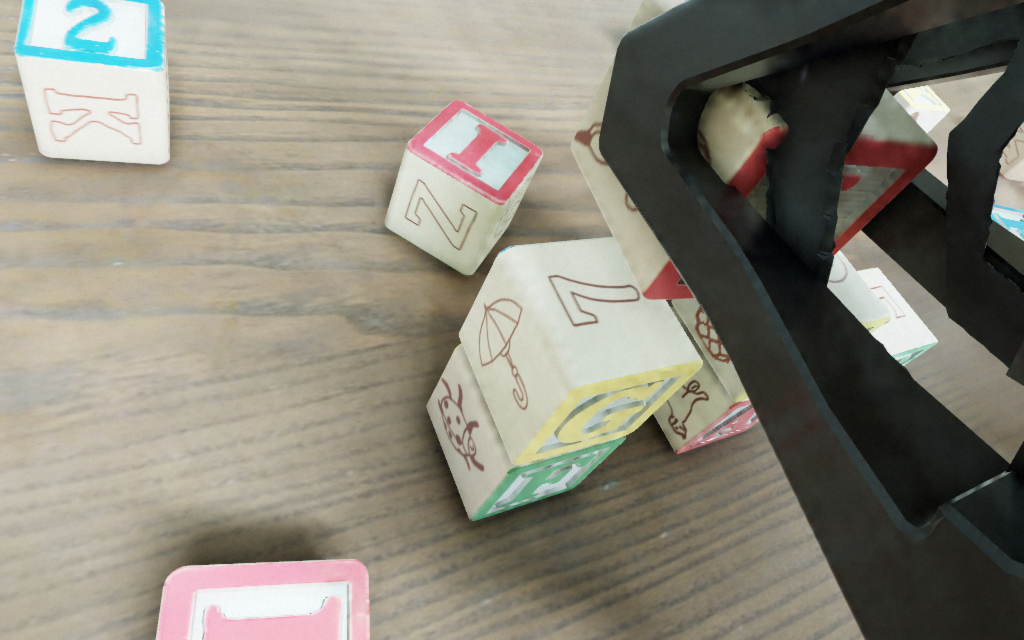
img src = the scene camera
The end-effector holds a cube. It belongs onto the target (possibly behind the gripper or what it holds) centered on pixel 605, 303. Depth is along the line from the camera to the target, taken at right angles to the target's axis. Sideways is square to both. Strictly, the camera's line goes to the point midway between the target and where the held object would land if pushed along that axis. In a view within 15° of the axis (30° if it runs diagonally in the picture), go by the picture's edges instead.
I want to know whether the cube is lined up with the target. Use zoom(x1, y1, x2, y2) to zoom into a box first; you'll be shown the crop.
zoom(400, 10, 870, 480)
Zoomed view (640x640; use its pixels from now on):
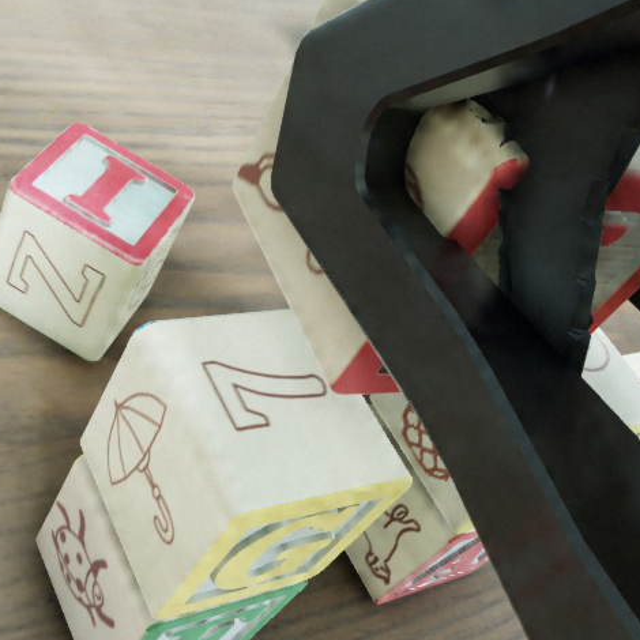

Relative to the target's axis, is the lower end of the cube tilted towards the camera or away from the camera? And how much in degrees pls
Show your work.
Lower end at (378, 291)
20 mm back along its center line: (481, 151)
If it were straight, that would be at (483, 153)
The difference has a component of 1.1 px away from the camera
At about 4.61 px/mm, that's 1.1 / 4.61 = 0.2 mm
Its top leans asin(0.2 / 20) = 1° that way, so its lower end points towards the camera
So: 1 deg towards

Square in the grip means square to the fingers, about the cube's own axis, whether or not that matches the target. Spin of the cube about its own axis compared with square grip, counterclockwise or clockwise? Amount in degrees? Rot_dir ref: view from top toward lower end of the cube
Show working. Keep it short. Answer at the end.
Across its lower end, its midline runs from (328, 202) to (435, 393)
Square in the fingers, that would run from (314, 201) to (449, 392)
So it's rolled about 8° clockwise
So: 8 deg clockwise

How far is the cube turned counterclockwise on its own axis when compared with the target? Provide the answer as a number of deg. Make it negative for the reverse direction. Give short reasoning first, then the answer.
Across its lower end, its midline runs from (328, 202) to (435, 393)
Matched to the target, that would run from (317, 201) to (447, 392)
So it's rolled about 6° clockwise
So: -6

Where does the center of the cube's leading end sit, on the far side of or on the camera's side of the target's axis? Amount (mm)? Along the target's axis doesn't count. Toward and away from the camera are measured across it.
1.7 mm to the far side

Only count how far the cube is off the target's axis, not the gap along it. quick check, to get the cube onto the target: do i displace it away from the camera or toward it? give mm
toward the camera, 1.7 mm

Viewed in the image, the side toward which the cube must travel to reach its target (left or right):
Left

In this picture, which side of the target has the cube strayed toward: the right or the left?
It has strayed toward the right.

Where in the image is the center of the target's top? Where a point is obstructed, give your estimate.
(280, 399)

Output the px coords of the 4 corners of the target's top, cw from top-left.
(140, 319), (313, 304), (419, 479), (238, 519)

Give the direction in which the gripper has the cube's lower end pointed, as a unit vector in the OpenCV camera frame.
[-0.33, 0.59, 0.74]

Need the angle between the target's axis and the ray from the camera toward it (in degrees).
47

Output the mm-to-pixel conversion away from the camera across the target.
5.2

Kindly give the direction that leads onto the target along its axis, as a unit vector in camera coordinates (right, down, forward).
[-0.34, 0.57, 0.75]

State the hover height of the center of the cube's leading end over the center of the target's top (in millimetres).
21.1

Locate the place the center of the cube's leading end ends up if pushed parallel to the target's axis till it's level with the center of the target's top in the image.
(295, 399)

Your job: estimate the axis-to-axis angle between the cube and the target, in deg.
1
